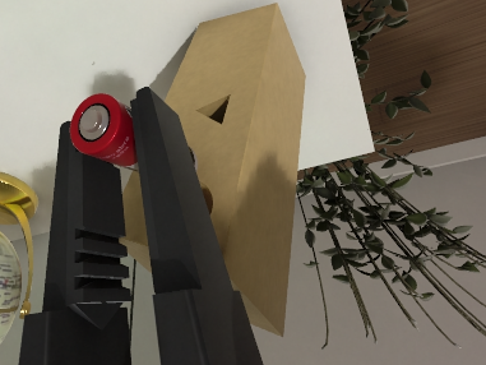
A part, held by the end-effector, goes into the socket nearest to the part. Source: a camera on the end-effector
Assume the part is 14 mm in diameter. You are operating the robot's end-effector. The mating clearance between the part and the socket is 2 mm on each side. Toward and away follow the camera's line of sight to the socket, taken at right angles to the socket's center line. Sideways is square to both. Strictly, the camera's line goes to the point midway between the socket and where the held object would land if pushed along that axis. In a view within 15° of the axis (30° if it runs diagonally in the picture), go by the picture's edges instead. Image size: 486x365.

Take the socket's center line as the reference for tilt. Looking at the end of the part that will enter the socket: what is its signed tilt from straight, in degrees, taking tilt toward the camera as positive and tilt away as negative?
-22°
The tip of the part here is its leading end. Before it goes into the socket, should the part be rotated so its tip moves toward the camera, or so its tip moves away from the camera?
It should be rotated so its tip moves toward the camera.
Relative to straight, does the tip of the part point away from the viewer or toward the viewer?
away
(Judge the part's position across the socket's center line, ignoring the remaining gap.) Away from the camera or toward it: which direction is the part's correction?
Toward the camera.
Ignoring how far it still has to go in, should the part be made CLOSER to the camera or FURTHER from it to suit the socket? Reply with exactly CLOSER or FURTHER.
CLOSER
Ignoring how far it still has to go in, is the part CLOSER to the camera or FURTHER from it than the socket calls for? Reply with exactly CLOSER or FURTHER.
FURTHER
